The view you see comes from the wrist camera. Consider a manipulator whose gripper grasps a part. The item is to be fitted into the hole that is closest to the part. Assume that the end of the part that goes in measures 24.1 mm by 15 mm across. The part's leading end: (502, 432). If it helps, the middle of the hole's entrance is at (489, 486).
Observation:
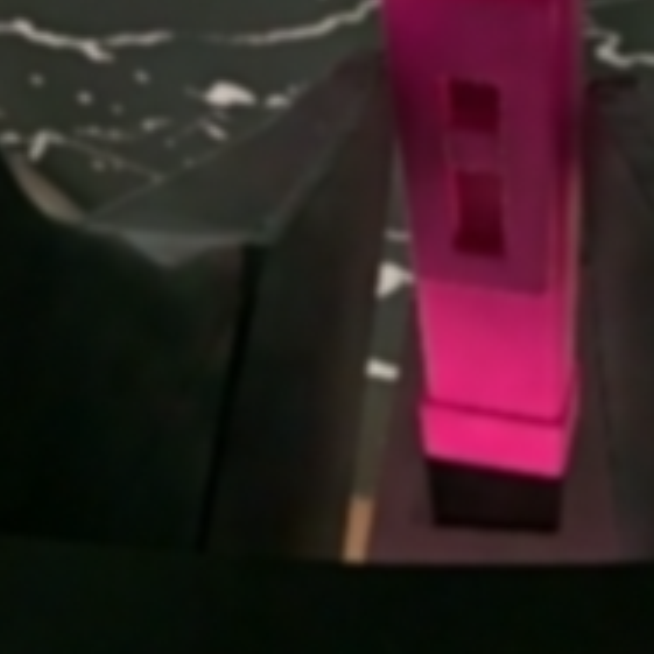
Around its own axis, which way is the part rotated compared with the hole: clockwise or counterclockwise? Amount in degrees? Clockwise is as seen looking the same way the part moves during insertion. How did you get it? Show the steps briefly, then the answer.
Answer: Across its leading end, its midline runs from (435, 421) to (569, 443)
Matched to the hole, that would run from (433, 428) to (570, 436)
So it's rolled about 7° clockwise
Answer: 7° clockwise
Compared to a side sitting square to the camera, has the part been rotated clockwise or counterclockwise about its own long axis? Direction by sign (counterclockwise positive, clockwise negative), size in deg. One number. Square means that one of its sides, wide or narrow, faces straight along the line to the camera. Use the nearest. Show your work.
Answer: Across its leading end, its midline runs from (435, 421) to (569, 443)
Square to the camera, that would run from (433, 434) to (570, 430)
So it's rolled about 13° clockwise
Answer: -13
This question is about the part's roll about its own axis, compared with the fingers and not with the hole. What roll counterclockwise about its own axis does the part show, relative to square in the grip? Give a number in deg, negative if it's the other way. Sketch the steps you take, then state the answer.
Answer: Across its leading end, its midline runs from (435, 421) to (569, 443)
Square in the fingers, that would run from (433, 432) to (570, 431)
So it's rolled about 12° clockwise
Answer: -12
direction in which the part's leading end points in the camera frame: [0.09, 0.77, 0.63]
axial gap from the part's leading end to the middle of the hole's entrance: 19.4 mm
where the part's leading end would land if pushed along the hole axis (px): (504, 485)
